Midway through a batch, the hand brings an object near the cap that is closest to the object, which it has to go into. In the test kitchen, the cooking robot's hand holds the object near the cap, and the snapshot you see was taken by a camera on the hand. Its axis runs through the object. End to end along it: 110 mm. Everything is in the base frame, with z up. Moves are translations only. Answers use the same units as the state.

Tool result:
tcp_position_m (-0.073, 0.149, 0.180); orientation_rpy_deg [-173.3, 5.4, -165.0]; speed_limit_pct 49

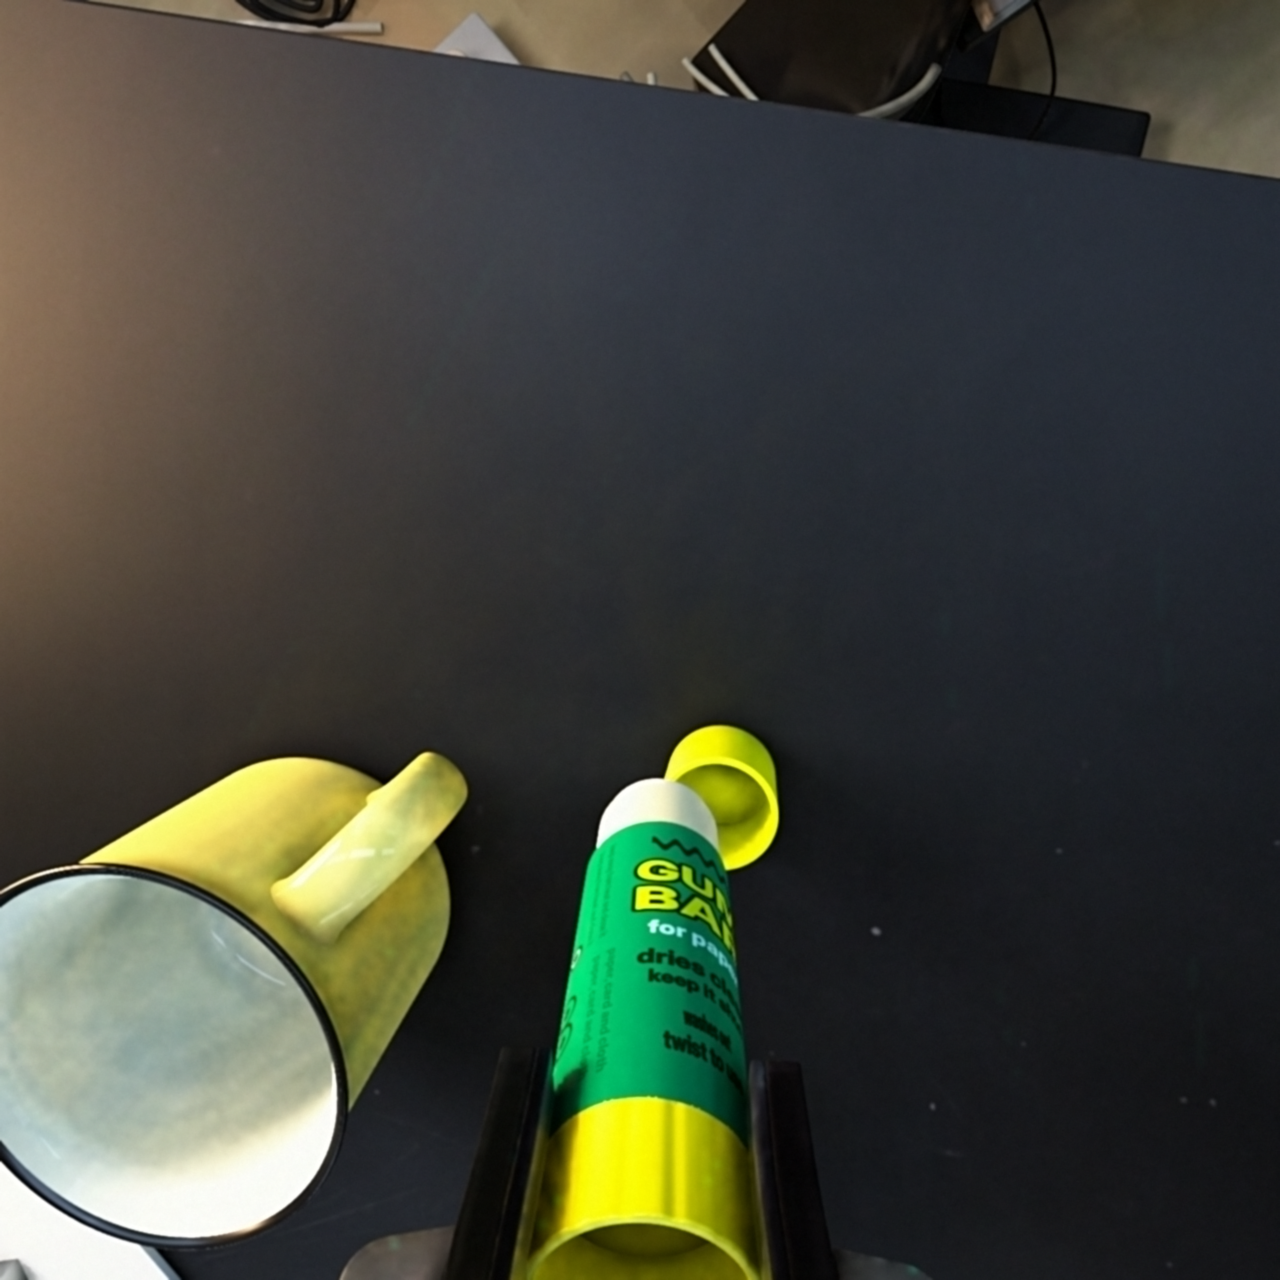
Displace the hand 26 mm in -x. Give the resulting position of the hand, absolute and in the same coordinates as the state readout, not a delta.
(-0.099, 0.149, 0.180)

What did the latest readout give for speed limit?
49%
